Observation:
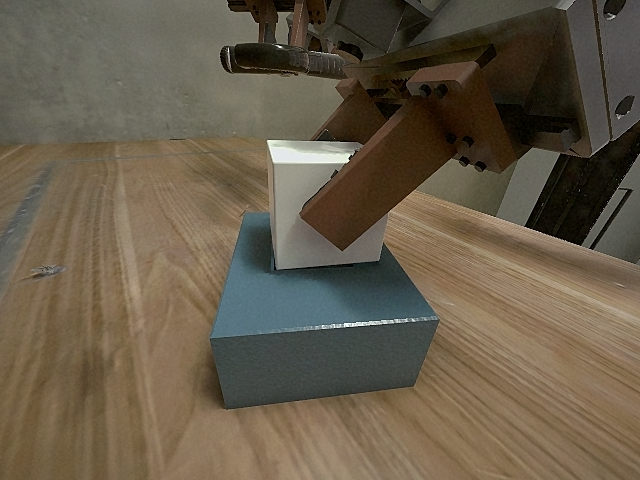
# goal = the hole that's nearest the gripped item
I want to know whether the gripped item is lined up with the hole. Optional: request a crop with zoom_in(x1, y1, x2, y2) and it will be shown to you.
zoom_in(200, 70, 440, 310)
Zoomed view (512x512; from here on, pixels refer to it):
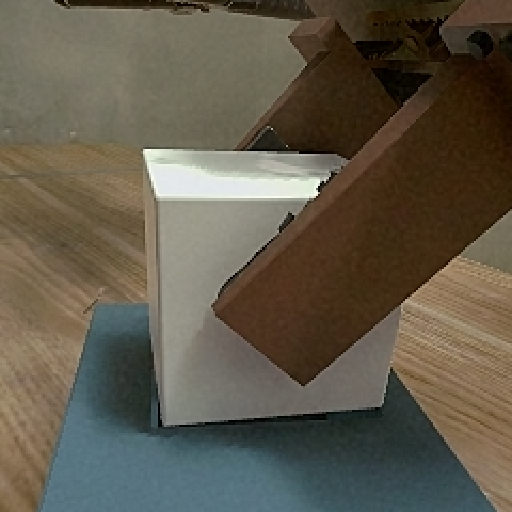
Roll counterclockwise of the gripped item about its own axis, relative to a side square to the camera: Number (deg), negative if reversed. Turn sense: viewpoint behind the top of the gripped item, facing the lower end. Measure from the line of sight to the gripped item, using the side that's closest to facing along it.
+15
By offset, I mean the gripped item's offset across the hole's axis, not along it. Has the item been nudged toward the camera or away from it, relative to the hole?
Toward it
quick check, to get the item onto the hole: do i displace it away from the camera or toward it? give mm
away from the camera, 4.3 mm
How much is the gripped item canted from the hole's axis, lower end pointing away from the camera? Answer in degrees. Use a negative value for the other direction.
+1
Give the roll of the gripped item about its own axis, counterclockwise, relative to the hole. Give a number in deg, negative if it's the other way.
+5
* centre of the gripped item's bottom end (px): (253, 363)
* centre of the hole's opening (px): (254, 366)
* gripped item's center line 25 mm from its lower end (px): (259, 277)
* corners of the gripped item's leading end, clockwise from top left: (149, 326), (316, 319), (383, 408), (162, 427)
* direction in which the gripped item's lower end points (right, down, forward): [-0.06, 0.87, 0.49]
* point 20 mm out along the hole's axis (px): (258, 301)
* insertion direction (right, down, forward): [-0.05, 0.87, 0.49]
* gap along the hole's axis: 3.3 mm
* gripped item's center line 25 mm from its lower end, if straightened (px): (258, 277)
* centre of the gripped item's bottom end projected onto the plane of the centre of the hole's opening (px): (253, 373)
